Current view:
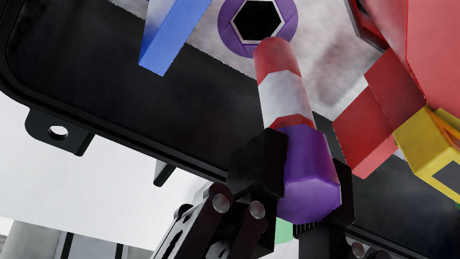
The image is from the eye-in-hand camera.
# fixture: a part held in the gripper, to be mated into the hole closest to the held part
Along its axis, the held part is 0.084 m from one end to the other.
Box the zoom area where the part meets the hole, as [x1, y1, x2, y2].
[200, 0, 380, 180]
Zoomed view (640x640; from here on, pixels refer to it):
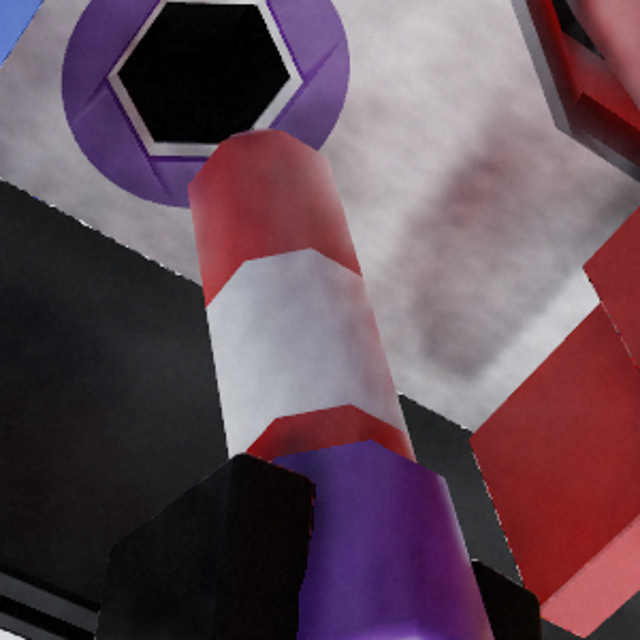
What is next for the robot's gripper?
Move the part 3 mm to the left and 8 mm nearer to the camera. Then push it straight in.
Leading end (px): [252, 155]
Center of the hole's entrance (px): [205, 82]
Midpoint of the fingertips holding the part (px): [325, 582]
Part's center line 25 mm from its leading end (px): [279, 279]
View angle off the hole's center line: 26.8°
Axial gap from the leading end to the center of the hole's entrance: 6 mm
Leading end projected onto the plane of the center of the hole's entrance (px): [245, 131]
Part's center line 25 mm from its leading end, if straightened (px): [285, 273]
